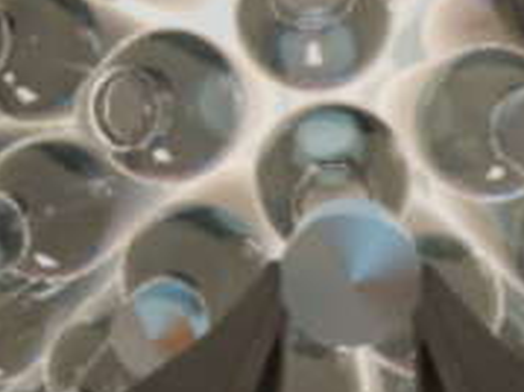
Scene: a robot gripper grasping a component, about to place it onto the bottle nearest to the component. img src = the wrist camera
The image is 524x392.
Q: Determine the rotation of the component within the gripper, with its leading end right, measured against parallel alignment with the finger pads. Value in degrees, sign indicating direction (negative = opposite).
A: 0
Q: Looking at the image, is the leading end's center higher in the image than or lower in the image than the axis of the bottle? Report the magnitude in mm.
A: Lower, 3.4 mm
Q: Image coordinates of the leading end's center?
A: x=350, y=259
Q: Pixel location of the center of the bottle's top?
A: x=337, y=213
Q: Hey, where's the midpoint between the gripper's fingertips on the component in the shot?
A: x=350, y=283
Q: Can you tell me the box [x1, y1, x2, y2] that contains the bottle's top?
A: [293, 170, 381, 254]
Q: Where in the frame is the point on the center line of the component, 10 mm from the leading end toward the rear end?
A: x=350, y=272
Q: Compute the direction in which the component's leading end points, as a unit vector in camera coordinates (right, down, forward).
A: [-0.03, -0.04, 1.00]
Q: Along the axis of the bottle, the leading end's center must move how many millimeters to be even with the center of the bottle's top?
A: Can't tell exactly from nearly end-on: roughly 20 to 36 mm. A side view would settle it.
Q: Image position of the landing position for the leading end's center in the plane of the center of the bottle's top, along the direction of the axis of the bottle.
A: x=344, y=225
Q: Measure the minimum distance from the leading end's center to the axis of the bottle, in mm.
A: 3.9 mm
